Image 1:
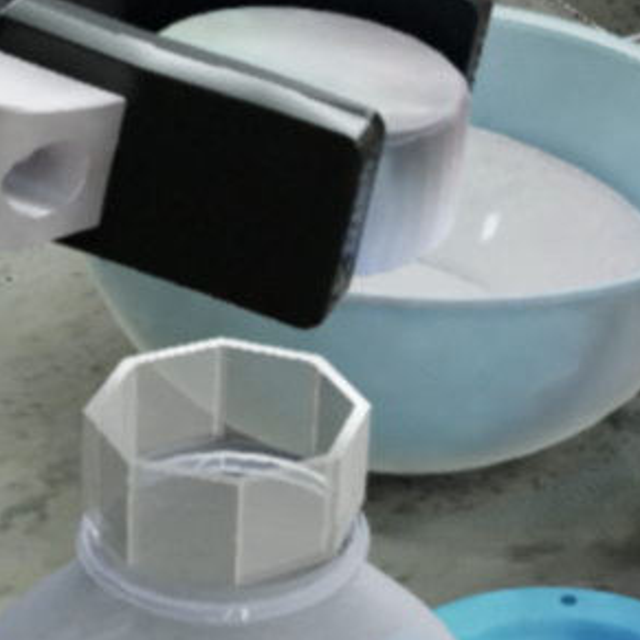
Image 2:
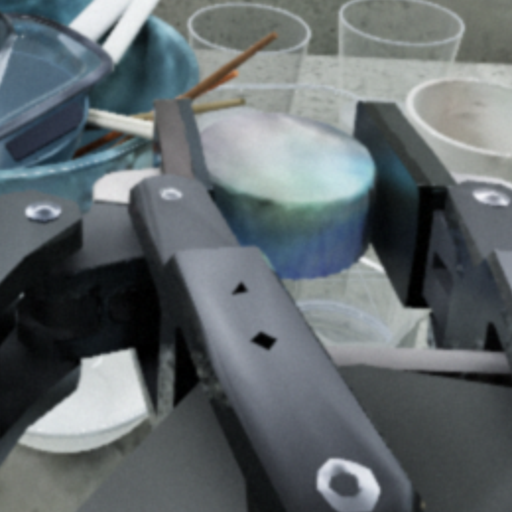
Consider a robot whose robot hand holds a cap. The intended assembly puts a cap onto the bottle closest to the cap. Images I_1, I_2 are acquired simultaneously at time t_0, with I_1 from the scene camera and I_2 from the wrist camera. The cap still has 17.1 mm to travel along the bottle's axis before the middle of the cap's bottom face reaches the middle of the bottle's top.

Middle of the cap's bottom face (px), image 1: (292, 201)
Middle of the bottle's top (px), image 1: (229, 407)
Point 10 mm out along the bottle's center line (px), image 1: (233, 322)
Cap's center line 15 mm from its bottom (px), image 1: (306, 70)
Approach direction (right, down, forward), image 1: [-0.13, 0.88, 0.45]
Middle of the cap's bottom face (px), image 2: (276, 222)
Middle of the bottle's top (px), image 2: (343, 296)
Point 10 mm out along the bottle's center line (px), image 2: (350, 256)
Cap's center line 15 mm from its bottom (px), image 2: (284, 154)
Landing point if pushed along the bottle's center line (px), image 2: (268, 292)
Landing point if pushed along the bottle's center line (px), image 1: (285, 343)
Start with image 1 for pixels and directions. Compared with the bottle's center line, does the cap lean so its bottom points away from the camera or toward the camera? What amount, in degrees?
Away, 1 degree
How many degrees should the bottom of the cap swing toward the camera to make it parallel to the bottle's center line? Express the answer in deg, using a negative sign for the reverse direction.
+1
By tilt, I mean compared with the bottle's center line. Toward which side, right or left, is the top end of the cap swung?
right
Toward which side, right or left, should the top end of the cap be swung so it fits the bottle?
left
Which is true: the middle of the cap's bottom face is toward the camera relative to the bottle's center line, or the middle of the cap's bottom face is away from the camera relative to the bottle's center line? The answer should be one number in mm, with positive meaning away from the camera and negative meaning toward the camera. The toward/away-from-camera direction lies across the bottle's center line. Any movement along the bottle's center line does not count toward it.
+13.6
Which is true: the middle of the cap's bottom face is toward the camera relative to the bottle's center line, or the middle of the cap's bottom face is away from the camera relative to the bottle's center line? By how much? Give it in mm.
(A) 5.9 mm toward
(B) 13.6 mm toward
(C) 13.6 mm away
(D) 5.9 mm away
C
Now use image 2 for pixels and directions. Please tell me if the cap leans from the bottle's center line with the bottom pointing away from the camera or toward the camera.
Toward
